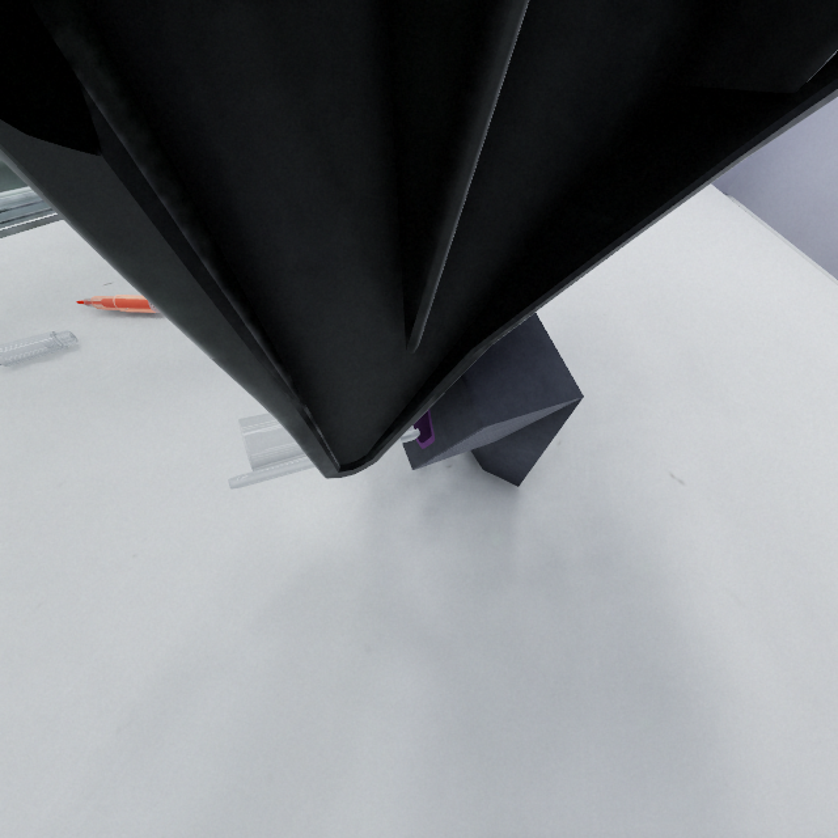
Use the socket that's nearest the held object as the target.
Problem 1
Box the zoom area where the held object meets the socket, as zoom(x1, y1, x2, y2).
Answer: zoom(190, 230, 500, 540)
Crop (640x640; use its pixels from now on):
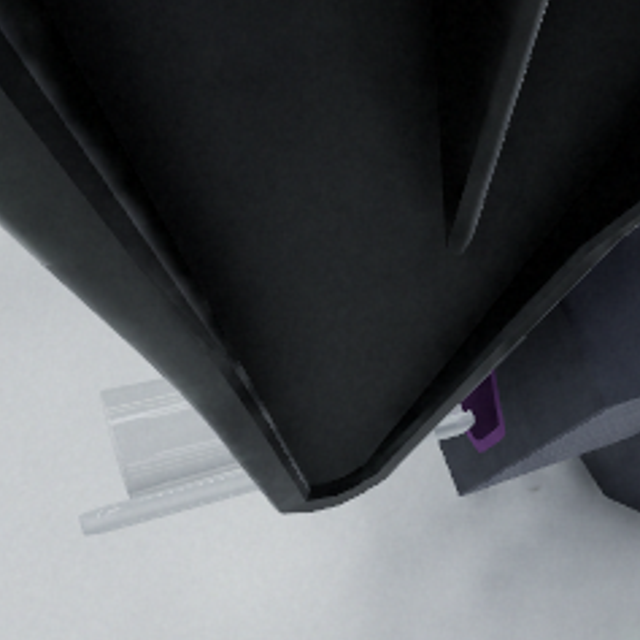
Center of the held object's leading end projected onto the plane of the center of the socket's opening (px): [460, 374]

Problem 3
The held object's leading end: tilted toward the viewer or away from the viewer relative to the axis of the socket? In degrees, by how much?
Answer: 3 degrees toward
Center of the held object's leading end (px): [448, 377]
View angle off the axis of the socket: 59 degrees
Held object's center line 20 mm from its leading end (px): [303, 413]
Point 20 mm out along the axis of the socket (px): [322, 405]
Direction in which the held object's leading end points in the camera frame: [0.85, -0.23, 0.48]
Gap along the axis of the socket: 2.0 mm
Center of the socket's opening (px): [463, 373]

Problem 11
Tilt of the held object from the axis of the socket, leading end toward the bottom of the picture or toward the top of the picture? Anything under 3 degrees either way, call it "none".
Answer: none
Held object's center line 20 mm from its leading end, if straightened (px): [305, 409]

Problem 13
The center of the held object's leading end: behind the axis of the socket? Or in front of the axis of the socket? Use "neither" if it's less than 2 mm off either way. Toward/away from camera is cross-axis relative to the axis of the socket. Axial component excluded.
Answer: neither

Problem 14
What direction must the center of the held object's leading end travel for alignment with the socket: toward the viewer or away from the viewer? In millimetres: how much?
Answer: 0.8 mm toward
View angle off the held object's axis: 63 degrees
